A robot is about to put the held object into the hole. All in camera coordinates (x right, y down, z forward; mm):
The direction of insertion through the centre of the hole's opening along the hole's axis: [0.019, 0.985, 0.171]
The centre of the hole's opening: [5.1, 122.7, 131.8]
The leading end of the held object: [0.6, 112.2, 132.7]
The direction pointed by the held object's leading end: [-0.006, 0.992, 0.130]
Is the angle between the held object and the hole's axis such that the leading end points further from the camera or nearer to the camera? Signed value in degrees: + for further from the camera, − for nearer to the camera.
-2

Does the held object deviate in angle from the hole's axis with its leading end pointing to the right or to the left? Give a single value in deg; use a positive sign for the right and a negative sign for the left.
-1

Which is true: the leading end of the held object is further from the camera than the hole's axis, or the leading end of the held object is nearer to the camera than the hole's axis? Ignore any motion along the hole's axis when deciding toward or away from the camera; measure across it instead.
further

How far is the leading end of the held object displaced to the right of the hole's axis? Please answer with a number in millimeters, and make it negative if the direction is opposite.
-4.3
